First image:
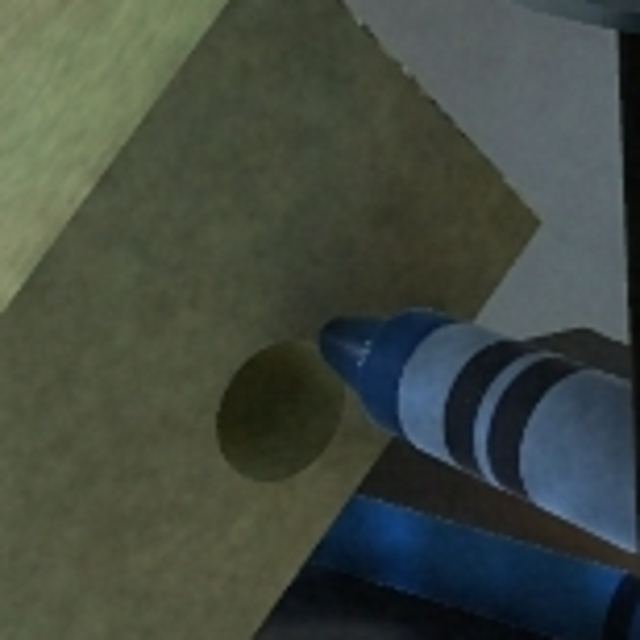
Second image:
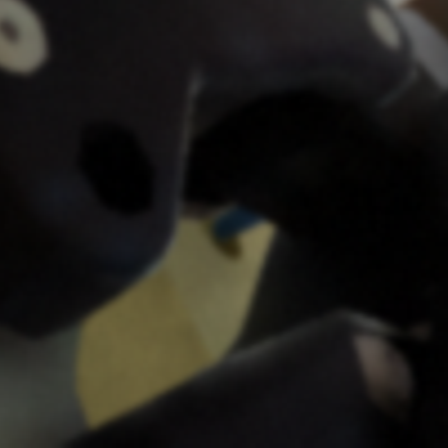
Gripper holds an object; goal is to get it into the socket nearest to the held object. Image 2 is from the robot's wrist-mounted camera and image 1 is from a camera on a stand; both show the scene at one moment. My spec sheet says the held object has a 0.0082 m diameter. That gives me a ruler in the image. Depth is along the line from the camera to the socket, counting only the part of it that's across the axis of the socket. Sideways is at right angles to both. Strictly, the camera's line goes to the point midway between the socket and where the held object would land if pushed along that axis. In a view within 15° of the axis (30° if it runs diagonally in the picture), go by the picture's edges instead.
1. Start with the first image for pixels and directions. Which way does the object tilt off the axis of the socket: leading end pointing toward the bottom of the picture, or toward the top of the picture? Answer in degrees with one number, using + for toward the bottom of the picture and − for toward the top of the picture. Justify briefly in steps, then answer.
Leading end at (331, 337)
20 mm back along its center line: (531, 422)
If it were straight, that would be at (527, 444)
The difference has a component of 20.3 px toward the top of the picture
At about 17.65 px/mm, that's 20.3 / 17.65 = 1.2 mm
Its rear end leans asin(1.2 / 20) = 3° that way, so its leading end points toward the bottom of the picture
Final answer: +3
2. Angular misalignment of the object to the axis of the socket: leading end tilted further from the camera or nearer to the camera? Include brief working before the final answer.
Leading end at (331, 337)
20 mm back along its center line: (531, 422)
If it were straight, that would be at (527, 444)
The difference has a component of 7.4 px nearer to the camera
At about 12.04 px/mm, that's 7.4 / 12.04 = 0.6 mm
Its rear end leans asin(0.6 / 20) = 2° that way, so its leading end points further from the camera
Final answer: Further
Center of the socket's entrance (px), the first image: (282, 412)
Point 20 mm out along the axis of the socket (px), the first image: (467, 529)
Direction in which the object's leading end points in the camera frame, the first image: [-0.61, -0.30, 0.74]
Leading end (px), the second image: (215, 234)
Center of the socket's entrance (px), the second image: (220, 231)
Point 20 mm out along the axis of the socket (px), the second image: (317, 149)
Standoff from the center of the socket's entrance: 1.5 mm
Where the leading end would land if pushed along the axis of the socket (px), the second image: (207, 240)
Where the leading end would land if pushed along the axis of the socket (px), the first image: (318, 329)
